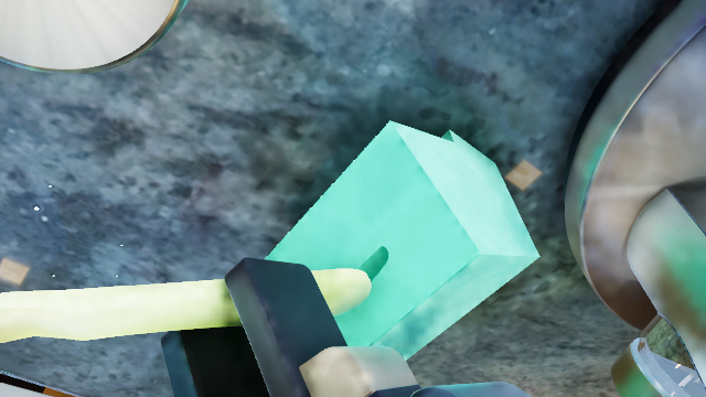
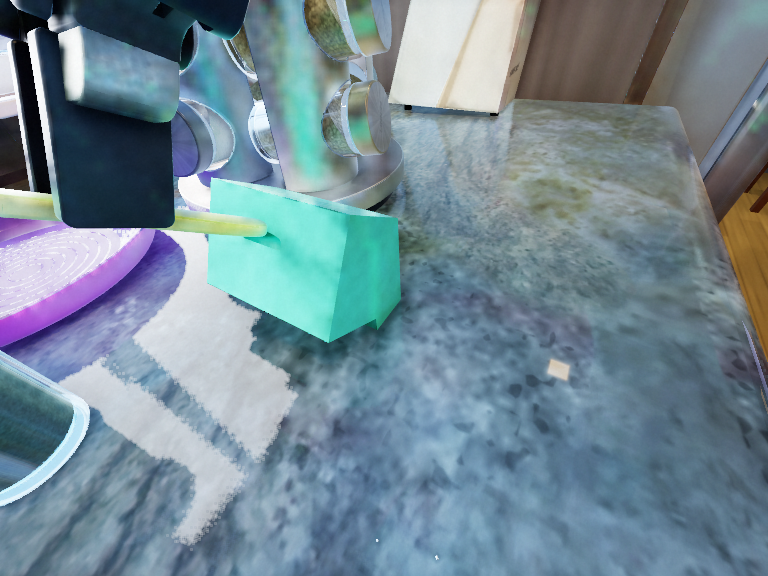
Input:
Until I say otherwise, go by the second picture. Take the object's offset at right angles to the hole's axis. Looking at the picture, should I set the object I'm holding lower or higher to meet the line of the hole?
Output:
lower
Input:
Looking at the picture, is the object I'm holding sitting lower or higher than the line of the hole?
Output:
higher
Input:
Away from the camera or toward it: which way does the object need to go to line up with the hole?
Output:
away
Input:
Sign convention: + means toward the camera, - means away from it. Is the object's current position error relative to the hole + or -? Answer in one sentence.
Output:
The error is +.
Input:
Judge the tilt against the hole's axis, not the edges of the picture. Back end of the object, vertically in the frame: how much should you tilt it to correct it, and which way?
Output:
4°, down
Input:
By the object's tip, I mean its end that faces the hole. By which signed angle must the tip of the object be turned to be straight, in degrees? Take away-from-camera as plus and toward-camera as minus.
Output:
+2°
